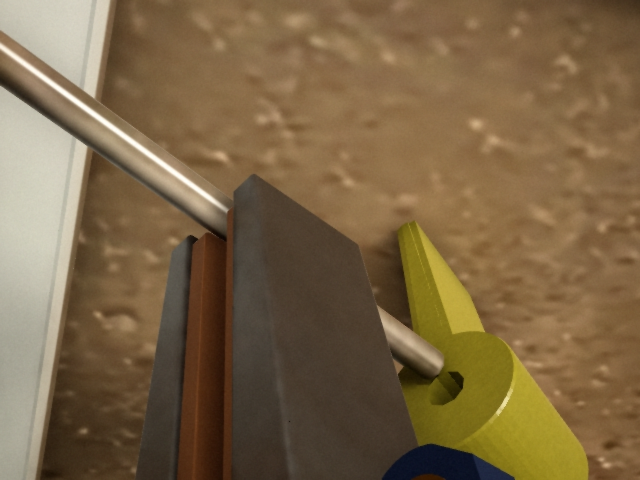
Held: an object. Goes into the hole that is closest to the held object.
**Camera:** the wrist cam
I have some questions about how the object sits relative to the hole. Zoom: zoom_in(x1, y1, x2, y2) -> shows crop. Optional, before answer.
zoom_in(340, 290, 480, 430)
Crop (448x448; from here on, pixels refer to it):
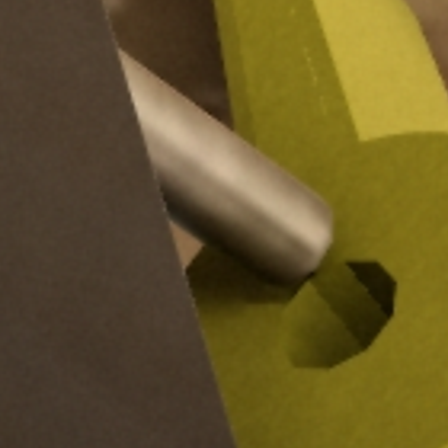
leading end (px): (297, 244)
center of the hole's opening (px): (336, 313)
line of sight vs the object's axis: 52°
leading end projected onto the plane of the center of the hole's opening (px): (309, 259)
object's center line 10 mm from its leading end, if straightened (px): (199, 124)
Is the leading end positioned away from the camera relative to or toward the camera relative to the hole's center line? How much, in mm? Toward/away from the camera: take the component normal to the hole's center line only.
5.0 mm away
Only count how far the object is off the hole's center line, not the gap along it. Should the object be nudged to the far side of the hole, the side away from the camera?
No
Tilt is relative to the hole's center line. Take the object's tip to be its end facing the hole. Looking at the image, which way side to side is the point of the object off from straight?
Right
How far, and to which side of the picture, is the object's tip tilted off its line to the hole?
12° to the right
